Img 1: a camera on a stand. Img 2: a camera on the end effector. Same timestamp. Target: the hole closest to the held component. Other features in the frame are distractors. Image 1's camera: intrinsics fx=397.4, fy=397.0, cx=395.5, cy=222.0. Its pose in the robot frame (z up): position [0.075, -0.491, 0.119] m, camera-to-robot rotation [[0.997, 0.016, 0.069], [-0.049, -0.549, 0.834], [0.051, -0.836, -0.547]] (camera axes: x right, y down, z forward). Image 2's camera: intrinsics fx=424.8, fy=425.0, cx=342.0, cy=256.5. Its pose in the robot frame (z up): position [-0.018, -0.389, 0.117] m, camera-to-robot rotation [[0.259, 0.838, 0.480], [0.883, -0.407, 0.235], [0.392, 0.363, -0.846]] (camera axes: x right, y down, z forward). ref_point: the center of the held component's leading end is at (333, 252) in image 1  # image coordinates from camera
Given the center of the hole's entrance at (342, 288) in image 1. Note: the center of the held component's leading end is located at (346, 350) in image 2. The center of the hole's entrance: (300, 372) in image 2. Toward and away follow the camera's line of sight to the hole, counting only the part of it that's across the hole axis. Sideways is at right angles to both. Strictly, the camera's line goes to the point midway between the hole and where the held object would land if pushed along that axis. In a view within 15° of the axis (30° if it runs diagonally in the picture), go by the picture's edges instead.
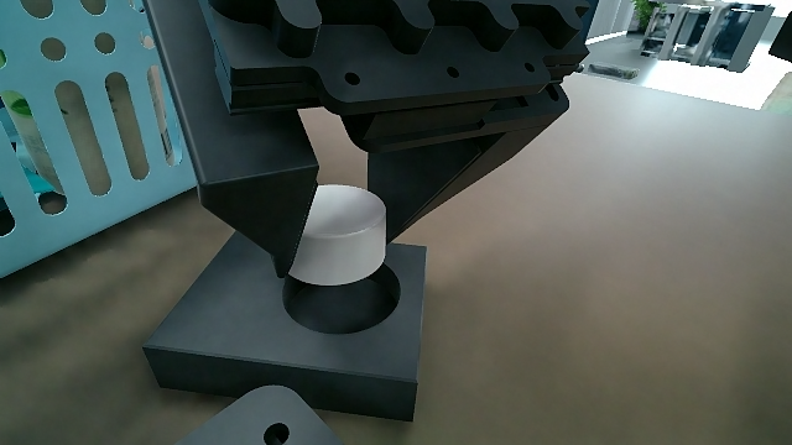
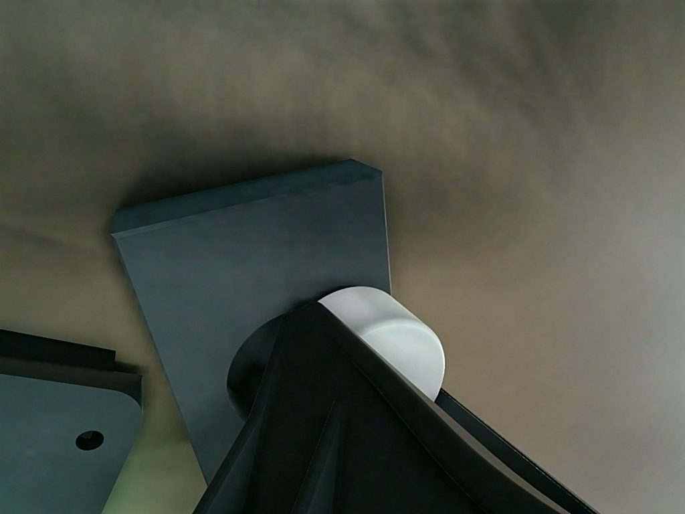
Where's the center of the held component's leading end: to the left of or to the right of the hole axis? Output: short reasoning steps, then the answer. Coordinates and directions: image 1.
Leading end at (333, 252), hole at (342, 288)
Gap along the axis ≈ 5.3 mm
Pushed straight in, it lands at (333, 263)
Its miss has a component of 7.6 px left
Scale that way ≈ 2.72 px/mm
Offset = 7.6 / 2.72 = 2.8 mm
So: Left
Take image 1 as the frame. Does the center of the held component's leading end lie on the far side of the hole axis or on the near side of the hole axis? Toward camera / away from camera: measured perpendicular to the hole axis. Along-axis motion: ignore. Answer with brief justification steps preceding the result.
Image 1: leading end at (333, 252), hole at (342, 288)
Image 2: leading end at (346, 350), hole at (300, 372)
Let g be the gap along the axis, d the offset away from image 1's camera, and s the offset to the right in image 1
s ≈ -2.8 mm
In image 1 it looks 13.5 mm out along the axis: 0.74 g + 0.68 d + 0.01 s = 13.5
In image 2 it looks 14.1 mm across the axis (right is positive): 1.0 d + 0.04 s = 14.1
Solving: g = 5.2 mm, d = 14.2 mm
So: Far side
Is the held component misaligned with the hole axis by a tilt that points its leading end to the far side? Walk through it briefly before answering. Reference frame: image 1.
If it were straight, the held component would be seen about 52° from end-on
It's seen about 55° from end-on
Its back end leans 55 - 52 = 3° to the far side, so its leading end points to the near side
So: No
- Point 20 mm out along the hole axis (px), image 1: (341, 243)
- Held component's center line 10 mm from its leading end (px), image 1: (332, 230)
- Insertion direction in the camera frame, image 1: [-0.05, 0.84, 0.55]
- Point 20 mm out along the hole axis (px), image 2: (325, 420)
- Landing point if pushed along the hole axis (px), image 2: (339, 340)
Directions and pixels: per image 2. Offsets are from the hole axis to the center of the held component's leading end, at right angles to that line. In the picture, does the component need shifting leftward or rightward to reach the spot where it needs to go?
It needs shifting leftward.
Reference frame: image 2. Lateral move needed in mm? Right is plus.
-14.3 mm
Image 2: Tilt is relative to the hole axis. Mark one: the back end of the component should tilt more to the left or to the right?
left
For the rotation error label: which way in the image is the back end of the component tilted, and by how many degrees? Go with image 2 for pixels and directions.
Right, 3°
